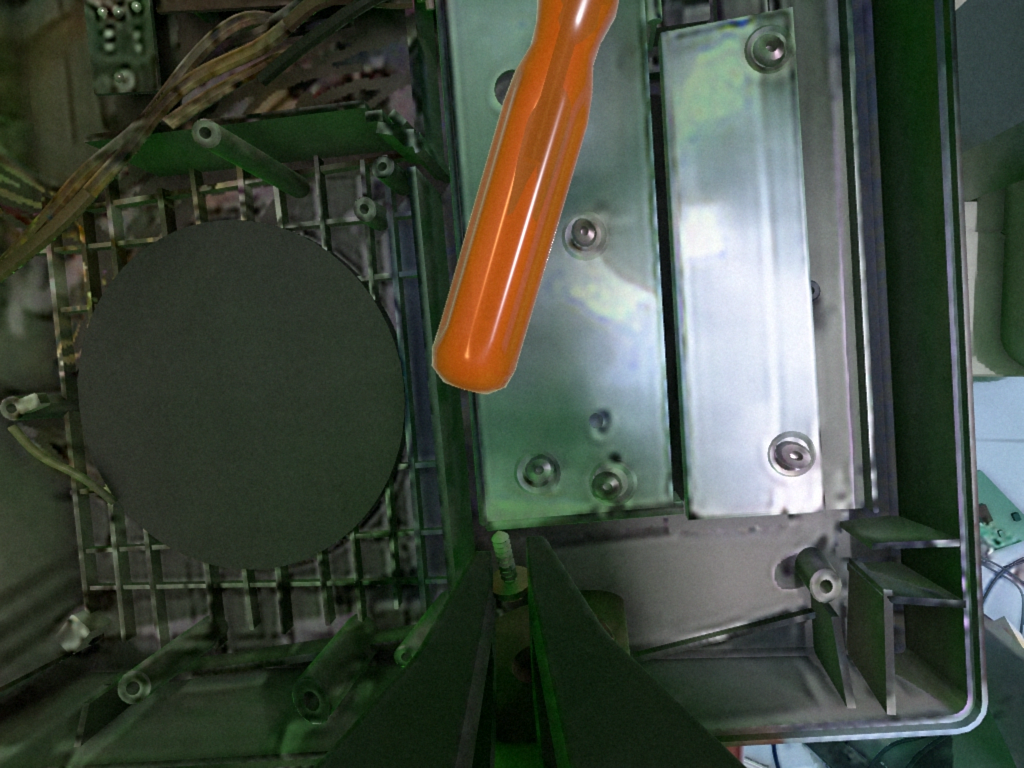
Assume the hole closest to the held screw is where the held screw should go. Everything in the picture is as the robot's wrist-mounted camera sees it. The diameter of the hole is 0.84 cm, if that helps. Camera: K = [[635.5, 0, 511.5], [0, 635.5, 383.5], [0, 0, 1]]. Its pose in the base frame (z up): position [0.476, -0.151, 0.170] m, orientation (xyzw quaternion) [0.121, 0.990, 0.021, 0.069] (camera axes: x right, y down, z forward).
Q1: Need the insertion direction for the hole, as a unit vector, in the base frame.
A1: [0.00, 0.93, -0.36]
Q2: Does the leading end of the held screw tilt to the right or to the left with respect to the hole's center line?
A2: left
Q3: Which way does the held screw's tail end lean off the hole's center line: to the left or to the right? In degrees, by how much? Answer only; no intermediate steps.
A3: right, 5 degrees
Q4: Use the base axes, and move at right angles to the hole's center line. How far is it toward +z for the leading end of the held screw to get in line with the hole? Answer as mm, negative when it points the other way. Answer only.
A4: +4
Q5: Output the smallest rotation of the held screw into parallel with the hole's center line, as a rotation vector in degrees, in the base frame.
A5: [-2, 2, 5]
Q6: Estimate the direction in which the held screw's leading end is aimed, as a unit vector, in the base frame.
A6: [0.09, 0.94, -0.33]
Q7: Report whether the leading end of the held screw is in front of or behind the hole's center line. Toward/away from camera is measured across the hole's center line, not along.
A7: behind
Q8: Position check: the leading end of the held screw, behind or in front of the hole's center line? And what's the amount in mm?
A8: behind, 4 mm
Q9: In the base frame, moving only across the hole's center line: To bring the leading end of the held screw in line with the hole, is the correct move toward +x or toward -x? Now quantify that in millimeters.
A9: 0 mm
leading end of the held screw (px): (512, 591)
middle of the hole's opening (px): (534, 662)
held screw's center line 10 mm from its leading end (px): (501, 545)
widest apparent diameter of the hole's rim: 48 px
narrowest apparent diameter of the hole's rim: 36 px
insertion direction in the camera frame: [0.27, 0.88, 0.38]
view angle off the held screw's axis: 51 degrees
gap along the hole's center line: 13 mm
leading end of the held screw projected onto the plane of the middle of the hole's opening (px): (532, 645)
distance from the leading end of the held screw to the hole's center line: 4 mm
